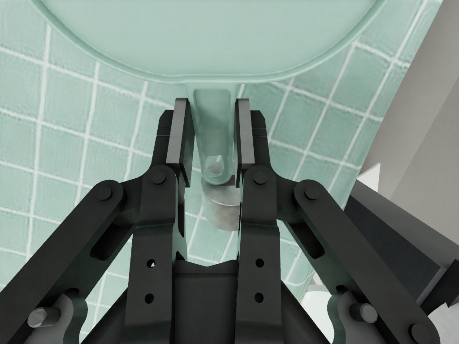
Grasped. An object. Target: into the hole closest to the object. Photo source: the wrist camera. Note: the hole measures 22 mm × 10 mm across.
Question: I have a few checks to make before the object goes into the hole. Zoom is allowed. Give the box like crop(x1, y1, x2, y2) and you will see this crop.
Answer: crop(150, 80, 300, 230)
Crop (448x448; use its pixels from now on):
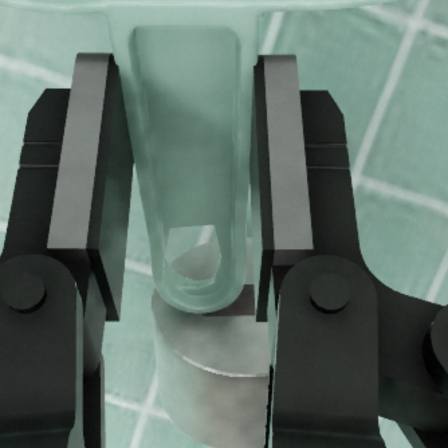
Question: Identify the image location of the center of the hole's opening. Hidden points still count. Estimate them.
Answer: (245, 299)
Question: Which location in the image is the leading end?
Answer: (200, 300)
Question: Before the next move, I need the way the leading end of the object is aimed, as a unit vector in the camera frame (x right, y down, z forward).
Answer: [-0.01, 0.58, 0.81]
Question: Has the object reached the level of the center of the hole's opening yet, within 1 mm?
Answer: yes
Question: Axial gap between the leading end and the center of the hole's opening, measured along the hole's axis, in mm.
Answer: 0.5 mm
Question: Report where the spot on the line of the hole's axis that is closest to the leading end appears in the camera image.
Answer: (245, 298)
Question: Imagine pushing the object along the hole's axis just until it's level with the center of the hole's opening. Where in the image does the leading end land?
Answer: (200, 302)
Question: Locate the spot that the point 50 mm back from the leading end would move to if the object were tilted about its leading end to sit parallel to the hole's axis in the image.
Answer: (197, 118)
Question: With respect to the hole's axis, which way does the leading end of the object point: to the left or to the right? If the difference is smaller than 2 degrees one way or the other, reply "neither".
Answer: neither
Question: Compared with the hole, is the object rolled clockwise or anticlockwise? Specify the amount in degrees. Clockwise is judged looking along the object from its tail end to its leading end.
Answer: clockwise, 1 degree
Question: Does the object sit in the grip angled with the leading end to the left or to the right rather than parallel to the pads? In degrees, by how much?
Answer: 0 degrees
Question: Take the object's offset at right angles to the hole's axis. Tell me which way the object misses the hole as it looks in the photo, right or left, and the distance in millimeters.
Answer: Left, 10.5 millimeters
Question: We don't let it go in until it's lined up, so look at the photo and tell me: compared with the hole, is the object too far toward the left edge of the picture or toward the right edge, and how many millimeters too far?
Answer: Toward the left edge, 10.5 mm
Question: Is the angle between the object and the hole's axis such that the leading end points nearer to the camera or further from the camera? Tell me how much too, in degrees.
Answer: further, 9 degrees
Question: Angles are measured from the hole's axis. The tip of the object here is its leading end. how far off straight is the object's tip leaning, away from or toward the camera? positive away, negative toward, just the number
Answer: +9°
